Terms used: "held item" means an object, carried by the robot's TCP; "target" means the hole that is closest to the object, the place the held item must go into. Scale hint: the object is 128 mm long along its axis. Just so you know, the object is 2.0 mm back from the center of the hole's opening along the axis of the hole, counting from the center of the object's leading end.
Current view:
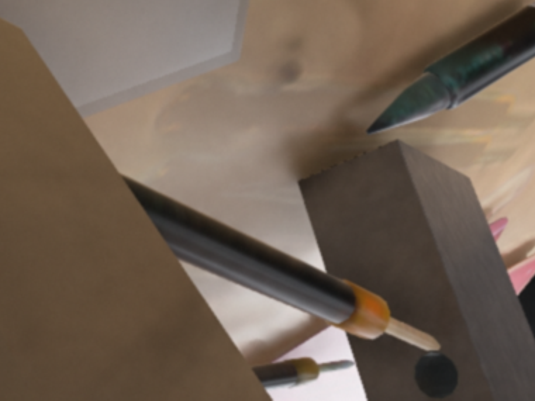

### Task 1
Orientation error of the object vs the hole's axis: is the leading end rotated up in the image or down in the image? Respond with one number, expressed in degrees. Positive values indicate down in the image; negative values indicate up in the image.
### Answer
13
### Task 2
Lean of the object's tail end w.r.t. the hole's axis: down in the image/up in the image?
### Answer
up
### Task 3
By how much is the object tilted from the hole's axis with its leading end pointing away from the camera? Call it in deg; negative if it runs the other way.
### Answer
-7
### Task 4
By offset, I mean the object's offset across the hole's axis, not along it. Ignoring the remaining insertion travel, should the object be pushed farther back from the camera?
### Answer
Yes.
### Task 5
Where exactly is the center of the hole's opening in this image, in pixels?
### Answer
(436, 375)
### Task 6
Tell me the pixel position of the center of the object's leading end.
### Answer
(437, 346)
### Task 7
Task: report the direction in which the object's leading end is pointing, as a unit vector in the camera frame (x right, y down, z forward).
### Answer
[0.62, 0.41, 0.67]
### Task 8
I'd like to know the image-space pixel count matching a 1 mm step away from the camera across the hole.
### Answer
6.3
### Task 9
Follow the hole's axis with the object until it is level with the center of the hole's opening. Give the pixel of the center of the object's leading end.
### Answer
(440, 346)
